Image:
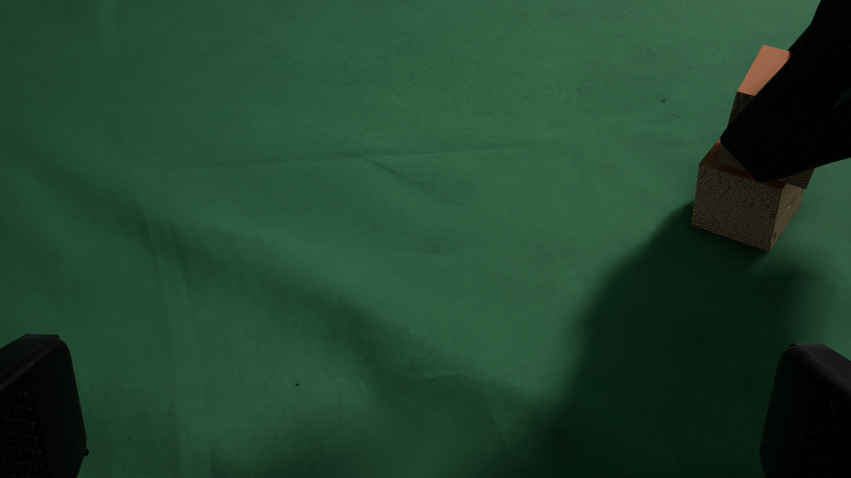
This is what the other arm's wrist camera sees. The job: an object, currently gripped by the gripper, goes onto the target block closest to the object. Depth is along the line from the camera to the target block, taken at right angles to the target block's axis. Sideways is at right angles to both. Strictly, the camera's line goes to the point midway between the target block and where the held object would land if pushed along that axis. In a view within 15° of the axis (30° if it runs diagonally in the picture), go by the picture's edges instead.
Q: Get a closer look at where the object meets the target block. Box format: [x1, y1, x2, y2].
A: [581, 50, 851, 320]
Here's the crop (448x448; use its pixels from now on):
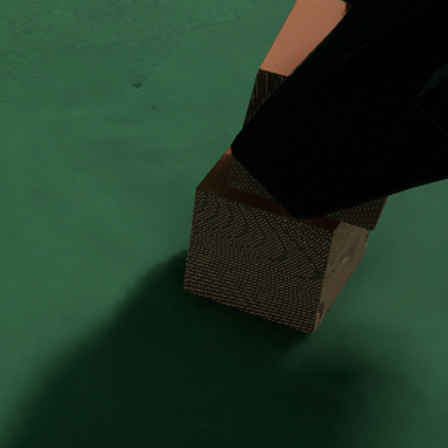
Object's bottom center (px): [318, 166]
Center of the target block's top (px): [291, 170]
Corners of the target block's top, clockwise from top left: [253, 114], [389, 151], [334, 232], [193, 188]
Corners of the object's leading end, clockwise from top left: [268, 106], [408, 146], [373, 232], [225, 186]
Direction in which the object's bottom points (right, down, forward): [0.04, 0.70, 0.71]
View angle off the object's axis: 53°
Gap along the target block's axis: 4.6 mm
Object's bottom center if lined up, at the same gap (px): [294, 152]
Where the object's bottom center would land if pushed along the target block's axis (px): [314, 183]
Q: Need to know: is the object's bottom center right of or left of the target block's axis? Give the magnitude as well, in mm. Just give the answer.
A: 5.0 mm right
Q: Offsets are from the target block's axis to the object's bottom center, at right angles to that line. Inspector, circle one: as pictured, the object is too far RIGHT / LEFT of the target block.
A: Right
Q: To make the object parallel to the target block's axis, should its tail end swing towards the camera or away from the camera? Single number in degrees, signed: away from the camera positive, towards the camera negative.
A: 1
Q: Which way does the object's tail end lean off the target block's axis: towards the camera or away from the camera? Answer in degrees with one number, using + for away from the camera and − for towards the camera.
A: -1
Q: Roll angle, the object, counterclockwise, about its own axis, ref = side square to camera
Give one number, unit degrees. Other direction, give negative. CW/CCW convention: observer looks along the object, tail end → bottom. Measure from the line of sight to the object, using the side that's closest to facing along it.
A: -4
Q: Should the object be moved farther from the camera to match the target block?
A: Yes
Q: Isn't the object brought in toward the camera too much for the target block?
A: Yes
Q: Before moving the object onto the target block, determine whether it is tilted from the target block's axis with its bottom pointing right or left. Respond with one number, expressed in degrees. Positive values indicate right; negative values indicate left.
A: -6
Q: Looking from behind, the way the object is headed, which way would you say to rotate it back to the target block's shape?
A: Clockwise.
